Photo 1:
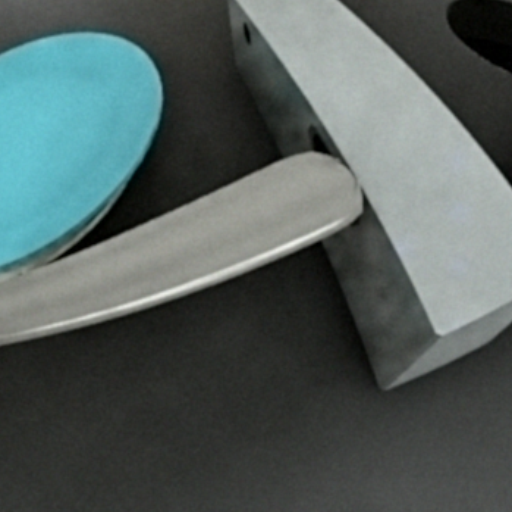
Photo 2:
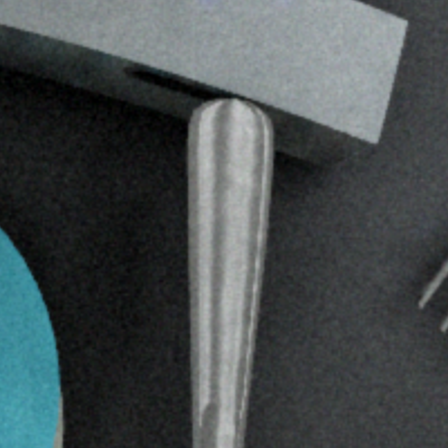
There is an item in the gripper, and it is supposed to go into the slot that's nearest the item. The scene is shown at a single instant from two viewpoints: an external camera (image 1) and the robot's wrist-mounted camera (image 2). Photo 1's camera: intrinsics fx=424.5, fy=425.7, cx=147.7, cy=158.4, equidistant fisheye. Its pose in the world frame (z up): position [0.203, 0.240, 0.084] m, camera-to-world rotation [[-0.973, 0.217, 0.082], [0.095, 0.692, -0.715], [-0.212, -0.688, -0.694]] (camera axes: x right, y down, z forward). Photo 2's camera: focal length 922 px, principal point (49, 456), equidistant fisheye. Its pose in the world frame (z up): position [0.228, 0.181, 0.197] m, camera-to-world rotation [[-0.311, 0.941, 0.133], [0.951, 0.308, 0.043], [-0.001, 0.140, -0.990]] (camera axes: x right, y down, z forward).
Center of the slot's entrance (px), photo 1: (332, 172)
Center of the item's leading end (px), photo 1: (348, 173)
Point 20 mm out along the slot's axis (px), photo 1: (232, 198)
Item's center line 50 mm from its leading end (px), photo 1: (46, 304)
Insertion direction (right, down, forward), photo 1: [0.97, -0.24, -0.06]
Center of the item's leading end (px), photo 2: (232, 99)
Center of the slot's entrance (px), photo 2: (183, 88)
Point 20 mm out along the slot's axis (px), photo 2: (155, 184)
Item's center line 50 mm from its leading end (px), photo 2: (221, 371)
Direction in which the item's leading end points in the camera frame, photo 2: [0.05, -0.99, -0.10]
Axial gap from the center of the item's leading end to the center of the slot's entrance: 2.0 mm
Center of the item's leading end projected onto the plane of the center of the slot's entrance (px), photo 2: (235, 89)
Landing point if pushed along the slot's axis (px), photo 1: (359, 170)
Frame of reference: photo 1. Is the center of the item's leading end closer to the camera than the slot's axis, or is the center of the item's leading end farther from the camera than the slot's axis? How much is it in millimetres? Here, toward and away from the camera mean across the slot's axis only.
Closer, 12.8 mm
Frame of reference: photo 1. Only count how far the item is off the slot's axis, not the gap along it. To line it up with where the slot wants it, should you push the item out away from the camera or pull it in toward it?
Push out
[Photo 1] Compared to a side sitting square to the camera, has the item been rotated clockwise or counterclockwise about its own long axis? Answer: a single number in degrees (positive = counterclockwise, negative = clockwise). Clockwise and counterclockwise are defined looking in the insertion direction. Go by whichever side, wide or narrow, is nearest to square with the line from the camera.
32.6
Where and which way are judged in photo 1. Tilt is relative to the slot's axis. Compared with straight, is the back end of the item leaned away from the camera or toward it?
Toward the camera
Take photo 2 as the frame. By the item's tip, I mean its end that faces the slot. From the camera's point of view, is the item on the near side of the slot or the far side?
The near side.
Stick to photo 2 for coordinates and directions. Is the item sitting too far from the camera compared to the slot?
No
